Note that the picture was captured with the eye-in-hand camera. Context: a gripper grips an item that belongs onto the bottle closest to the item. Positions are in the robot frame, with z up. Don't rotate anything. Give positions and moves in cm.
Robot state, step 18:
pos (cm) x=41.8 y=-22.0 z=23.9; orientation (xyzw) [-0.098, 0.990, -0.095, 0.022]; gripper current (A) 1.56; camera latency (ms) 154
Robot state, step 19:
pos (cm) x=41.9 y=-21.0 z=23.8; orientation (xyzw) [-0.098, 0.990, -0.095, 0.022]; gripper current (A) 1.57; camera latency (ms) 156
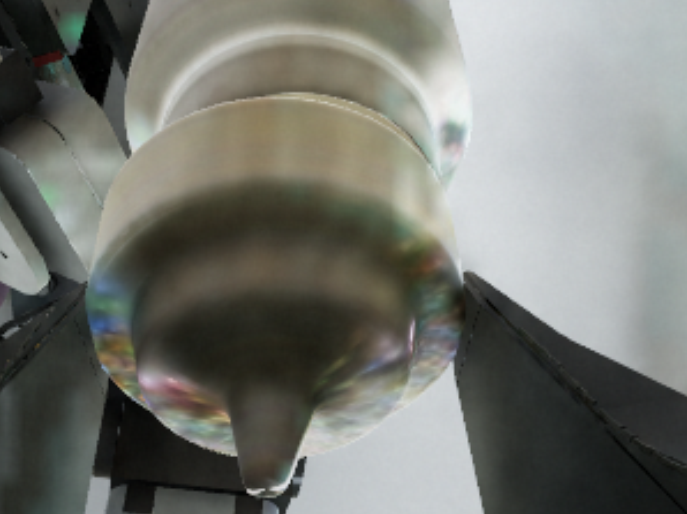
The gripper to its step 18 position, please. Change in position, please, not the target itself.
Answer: x=-0.1 y=-1.0 z=0.1
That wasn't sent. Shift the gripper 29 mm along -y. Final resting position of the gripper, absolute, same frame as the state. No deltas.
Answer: x=41.9 y=-23.9 z=23.8
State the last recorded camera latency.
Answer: 156 ms
